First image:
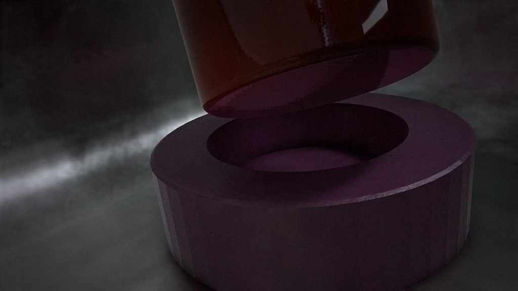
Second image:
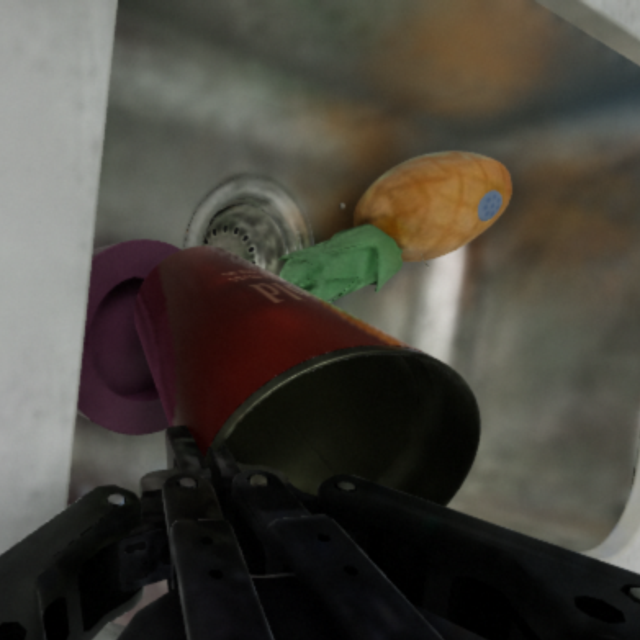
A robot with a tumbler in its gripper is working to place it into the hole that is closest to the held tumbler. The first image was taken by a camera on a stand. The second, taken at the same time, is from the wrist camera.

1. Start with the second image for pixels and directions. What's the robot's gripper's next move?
Swing the tumbler's back end 22° up in the image and 14° farther from the camera, pivoting on its leading end. Shift the tumbler 20.6 mm down in the image and 16.4 mm closer to the camera. Then push it straight in.
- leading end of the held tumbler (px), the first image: [318, 90]
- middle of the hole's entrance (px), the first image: [304, 130]
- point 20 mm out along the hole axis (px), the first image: [300, 77]
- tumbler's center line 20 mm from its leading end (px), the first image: [303, 26]
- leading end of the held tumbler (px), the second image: [195, 306]
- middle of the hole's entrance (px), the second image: [146, 339]
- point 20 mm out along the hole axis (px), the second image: [165, 341]
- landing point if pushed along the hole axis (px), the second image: [174, 306]
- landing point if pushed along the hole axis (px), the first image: [322, 155]

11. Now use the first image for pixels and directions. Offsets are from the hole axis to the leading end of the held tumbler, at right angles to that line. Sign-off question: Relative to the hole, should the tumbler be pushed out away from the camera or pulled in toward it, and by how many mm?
Out away from the camera, 25.7 mm

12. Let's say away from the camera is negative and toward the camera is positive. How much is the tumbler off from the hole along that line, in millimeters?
+25.7 mm

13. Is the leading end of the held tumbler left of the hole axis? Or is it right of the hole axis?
right

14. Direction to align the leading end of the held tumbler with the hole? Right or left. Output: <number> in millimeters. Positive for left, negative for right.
5.5
